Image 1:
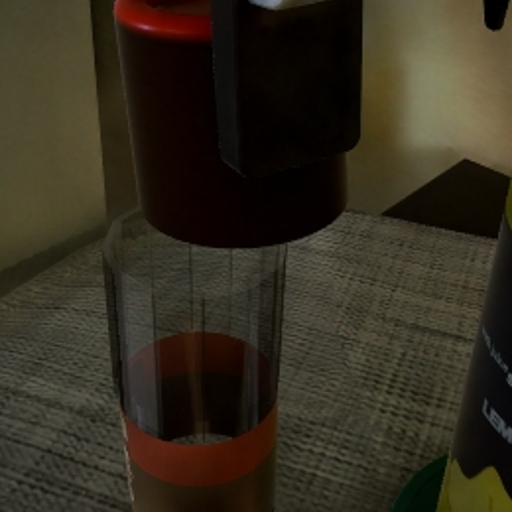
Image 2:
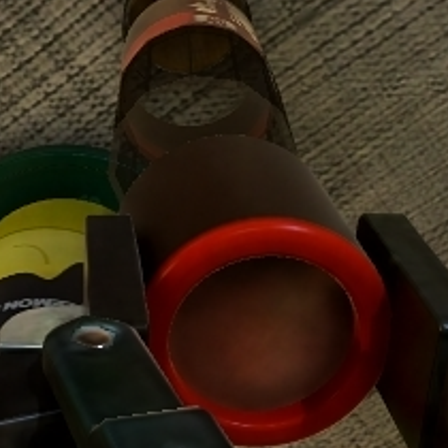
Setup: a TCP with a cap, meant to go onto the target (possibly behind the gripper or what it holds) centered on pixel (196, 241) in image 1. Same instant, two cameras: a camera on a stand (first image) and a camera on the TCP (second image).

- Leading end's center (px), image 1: (244, 195)
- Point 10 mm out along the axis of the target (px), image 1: (195, 194)
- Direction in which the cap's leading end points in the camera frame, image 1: [0.03, 0.86, 0.50]
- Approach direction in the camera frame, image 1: [-0.03, 0.83, 0.56]
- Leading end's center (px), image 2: (222, 238)
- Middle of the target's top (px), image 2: (200, 166)
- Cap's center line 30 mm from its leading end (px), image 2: (250, 322)
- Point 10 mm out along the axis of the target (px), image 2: (202, 188)
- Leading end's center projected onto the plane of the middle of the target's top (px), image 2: (221, 228)
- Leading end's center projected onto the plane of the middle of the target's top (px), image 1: (243, 213)

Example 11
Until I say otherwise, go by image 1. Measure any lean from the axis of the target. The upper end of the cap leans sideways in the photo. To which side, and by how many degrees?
Left, 3°

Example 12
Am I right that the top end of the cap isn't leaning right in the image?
Yes

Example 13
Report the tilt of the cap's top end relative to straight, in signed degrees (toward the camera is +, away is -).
-4°

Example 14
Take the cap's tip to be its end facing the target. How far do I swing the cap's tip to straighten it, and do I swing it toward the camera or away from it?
4°, away from the camera

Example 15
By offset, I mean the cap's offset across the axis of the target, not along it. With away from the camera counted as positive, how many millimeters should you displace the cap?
-9.2 mm

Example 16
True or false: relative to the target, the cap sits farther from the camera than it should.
True
